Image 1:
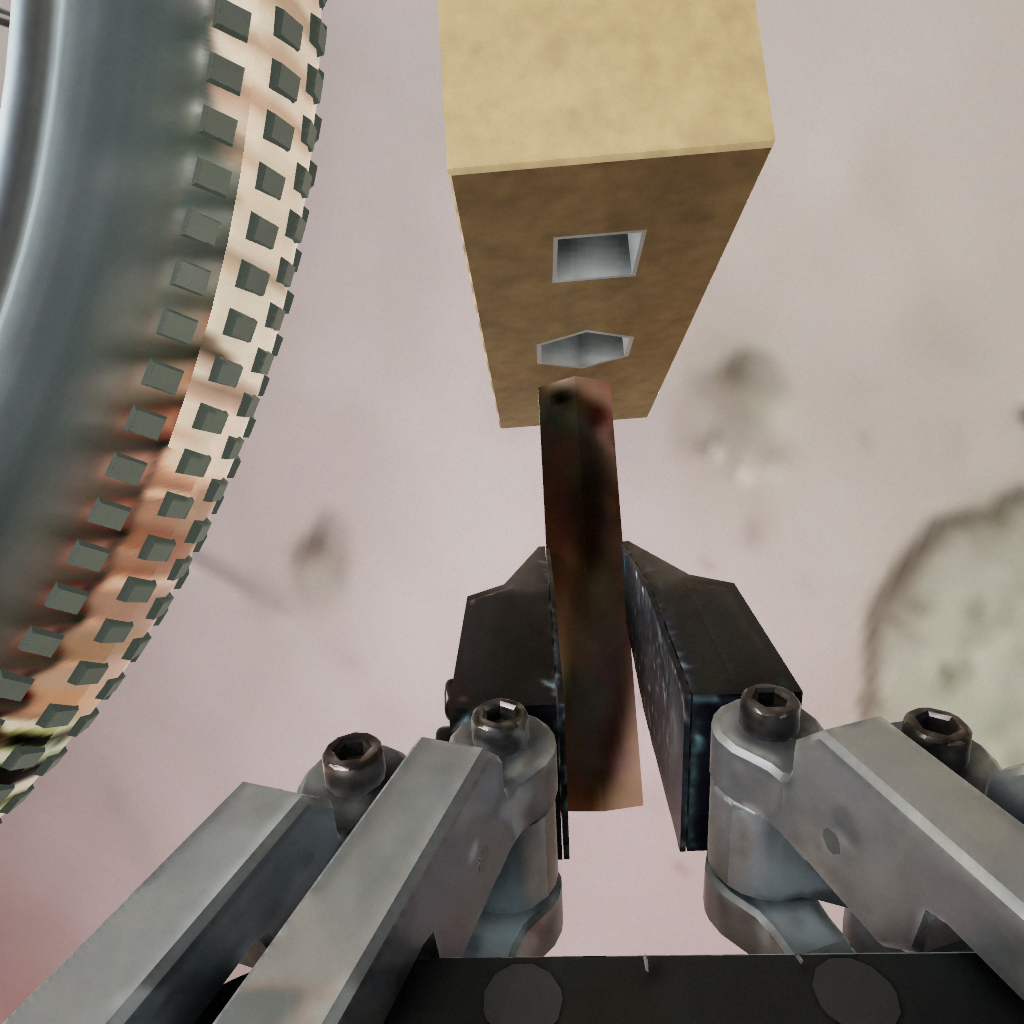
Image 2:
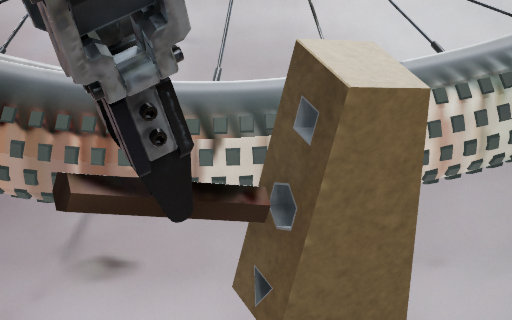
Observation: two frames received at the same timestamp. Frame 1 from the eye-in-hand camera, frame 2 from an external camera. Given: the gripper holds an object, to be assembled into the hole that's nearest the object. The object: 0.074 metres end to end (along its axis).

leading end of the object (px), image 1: (573,392)
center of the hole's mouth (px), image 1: (583,350)
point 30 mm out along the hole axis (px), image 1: (597,503)
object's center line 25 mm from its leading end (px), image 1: (586,518)
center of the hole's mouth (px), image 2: (282,206)
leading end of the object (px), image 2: (259,204)
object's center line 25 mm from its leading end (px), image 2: (197,201)
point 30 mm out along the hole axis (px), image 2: (206,209)
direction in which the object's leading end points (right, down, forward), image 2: [0.85, 0.06, 0.53]
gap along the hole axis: 8.0 mm
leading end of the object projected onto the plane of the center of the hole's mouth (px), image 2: (278,203)
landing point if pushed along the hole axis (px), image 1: (569,352)
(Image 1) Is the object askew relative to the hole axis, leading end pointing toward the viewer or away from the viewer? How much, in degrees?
5° away
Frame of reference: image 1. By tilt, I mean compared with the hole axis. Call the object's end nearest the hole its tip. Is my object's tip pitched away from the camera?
Yes.
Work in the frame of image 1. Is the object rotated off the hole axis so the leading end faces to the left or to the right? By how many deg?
1° left
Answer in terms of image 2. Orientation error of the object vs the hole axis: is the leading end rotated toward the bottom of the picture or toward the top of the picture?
down
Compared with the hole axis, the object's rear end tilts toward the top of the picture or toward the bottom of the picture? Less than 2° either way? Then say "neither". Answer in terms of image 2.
up
